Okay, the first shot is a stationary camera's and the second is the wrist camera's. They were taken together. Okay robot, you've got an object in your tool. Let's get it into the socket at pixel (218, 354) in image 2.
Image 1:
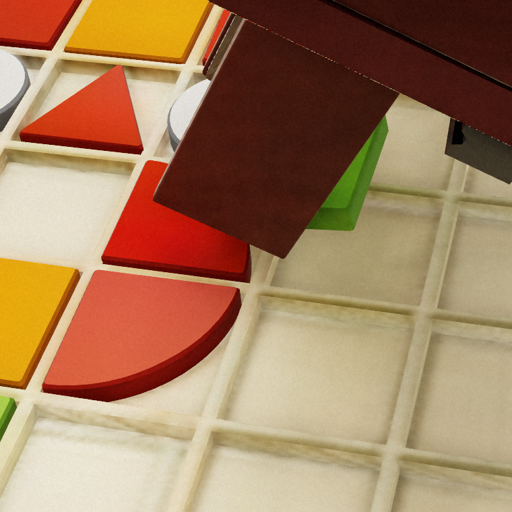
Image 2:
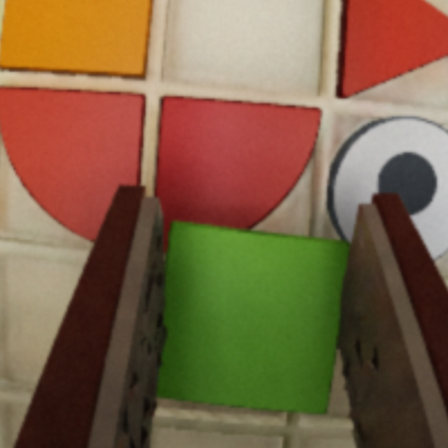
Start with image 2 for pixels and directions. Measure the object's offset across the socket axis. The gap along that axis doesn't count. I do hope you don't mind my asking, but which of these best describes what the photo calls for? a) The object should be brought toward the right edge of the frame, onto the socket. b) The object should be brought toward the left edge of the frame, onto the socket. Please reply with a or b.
b
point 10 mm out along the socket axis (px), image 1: [355, 199]
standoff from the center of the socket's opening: 10.4 mm
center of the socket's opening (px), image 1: [356, 241]
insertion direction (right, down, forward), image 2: [0.01, -0.04, 1.00]
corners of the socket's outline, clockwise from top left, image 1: [299, 181], [445, 199], [420, 307], [262, 285]
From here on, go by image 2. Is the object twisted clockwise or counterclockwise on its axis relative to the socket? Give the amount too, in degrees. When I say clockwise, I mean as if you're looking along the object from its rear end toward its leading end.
2.1° clockwise
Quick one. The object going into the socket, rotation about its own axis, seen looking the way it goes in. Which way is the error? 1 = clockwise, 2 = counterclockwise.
1
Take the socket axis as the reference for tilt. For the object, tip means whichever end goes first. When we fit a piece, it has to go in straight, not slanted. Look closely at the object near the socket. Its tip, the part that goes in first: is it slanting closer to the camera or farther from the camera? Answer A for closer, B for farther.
B
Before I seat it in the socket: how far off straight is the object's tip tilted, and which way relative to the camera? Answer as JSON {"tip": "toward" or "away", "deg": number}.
{"tip": "away", "deg": 8.4}
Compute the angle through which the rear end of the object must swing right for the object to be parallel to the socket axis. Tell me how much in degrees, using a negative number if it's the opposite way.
-1.0
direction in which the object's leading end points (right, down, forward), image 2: [-0.01, 0.11, 0.99]
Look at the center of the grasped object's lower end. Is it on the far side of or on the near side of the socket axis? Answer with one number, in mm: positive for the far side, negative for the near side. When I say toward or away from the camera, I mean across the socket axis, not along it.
-10.1
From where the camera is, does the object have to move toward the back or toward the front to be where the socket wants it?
back
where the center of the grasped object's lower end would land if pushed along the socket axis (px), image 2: [246, 297]
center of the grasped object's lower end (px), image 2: [249, 317]
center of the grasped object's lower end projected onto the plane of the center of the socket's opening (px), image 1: [302, 218]
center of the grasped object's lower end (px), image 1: [299, 175]
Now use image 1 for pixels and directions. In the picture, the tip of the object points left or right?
right
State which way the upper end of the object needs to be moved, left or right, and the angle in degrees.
Right, 8.2 degrees
